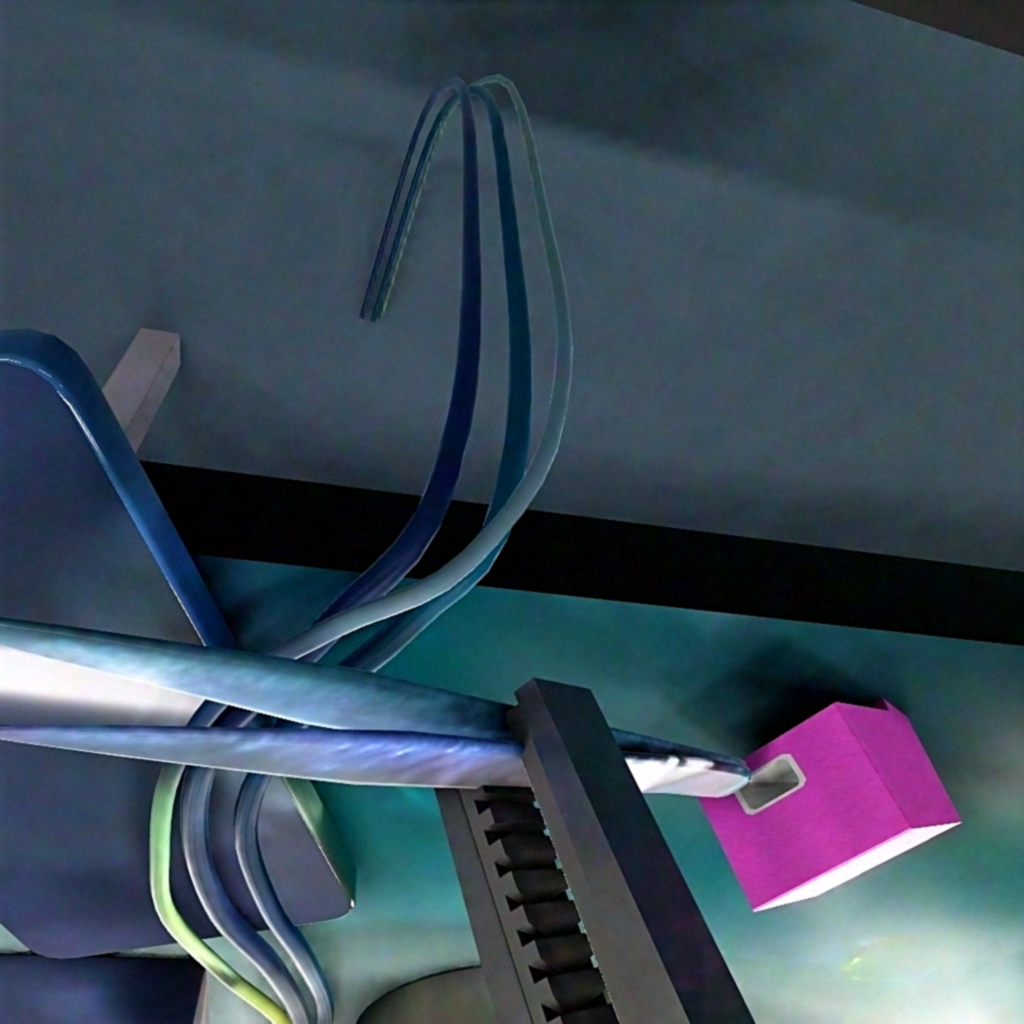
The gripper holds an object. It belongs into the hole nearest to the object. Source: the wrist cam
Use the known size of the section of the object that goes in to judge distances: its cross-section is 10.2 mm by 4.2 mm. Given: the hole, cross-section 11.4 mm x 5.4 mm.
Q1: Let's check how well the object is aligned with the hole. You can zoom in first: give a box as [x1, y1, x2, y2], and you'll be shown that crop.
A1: [640, 650, 890, 900]
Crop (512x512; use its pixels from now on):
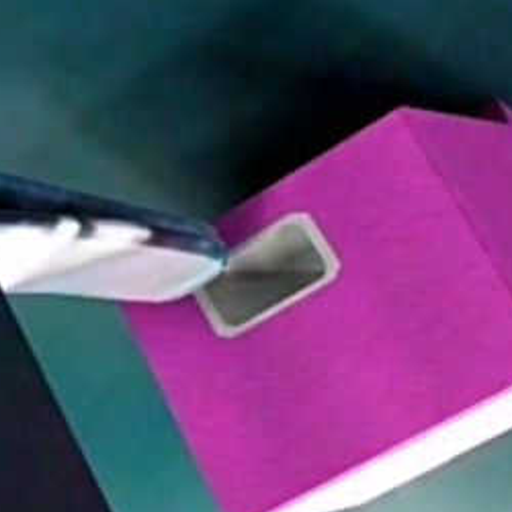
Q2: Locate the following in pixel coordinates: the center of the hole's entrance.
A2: (262, 275)
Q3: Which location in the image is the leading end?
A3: (197, 267)
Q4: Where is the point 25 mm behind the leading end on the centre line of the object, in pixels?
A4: (47, 247)
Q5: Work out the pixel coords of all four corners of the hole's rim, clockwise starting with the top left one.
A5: (197, 277), (298, 216), (330, 273), (227, 333)
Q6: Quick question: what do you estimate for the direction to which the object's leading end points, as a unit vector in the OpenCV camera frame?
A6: [0.66, 0.28, 0.70]
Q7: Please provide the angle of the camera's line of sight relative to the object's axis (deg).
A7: 27°
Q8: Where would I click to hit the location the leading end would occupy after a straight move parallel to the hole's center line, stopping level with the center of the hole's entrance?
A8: (217, 267)
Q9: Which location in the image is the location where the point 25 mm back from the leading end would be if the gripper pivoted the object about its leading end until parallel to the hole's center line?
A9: (51, 268)
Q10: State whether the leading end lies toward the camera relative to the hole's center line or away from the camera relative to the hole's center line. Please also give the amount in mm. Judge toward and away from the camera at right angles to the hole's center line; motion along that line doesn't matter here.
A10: away, 4 mm
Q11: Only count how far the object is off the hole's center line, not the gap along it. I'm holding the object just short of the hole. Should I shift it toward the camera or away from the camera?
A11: I should shift it toward the camera.
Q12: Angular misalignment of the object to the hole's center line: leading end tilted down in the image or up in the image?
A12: down
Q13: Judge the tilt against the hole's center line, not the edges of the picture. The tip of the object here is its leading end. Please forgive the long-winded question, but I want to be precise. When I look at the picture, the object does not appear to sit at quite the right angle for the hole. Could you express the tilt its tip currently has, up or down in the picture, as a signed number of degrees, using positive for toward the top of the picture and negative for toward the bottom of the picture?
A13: -4°
